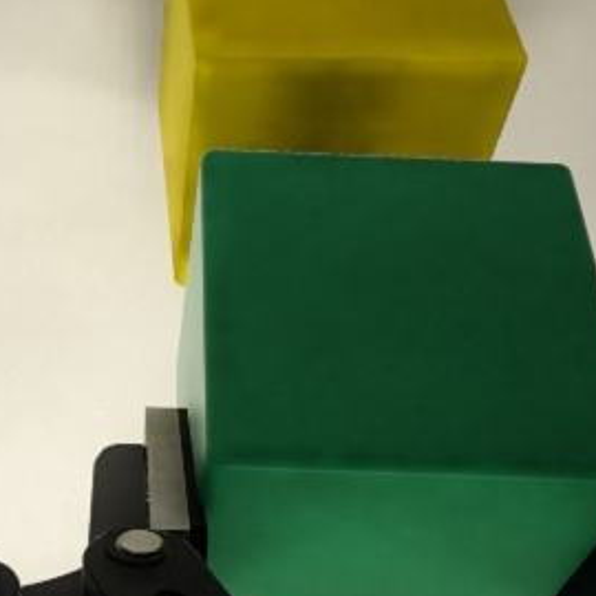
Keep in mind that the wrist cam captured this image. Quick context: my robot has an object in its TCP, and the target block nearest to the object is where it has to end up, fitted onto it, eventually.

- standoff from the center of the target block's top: 18.3 mm
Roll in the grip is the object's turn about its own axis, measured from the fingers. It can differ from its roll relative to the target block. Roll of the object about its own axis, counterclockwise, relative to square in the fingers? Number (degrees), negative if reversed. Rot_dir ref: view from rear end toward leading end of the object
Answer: -1
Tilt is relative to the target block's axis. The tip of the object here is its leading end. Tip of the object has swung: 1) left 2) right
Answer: 2
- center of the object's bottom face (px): (351, 272)
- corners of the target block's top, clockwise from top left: (196, 59), (534, 58), (446, 287), (174, 291)
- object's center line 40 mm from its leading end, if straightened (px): (399, 498)
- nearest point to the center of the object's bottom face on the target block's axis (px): (354, 271)
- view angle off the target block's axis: 45°
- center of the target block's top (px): (335, 186)
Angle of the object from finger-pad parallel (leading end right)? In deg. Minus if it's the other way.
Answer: 1
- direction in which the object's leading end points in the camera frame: [0.02, -0.83, 0.55]
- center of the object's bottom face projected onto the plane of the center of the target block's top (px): (333, 187)
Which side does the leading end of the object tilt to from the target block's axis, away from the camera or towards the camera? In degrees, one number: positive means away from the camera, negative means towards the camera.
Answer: 0
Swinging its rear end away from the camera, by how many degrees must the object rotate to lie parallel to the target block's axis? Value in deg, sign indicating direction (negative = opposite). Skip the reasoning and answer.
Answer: 0
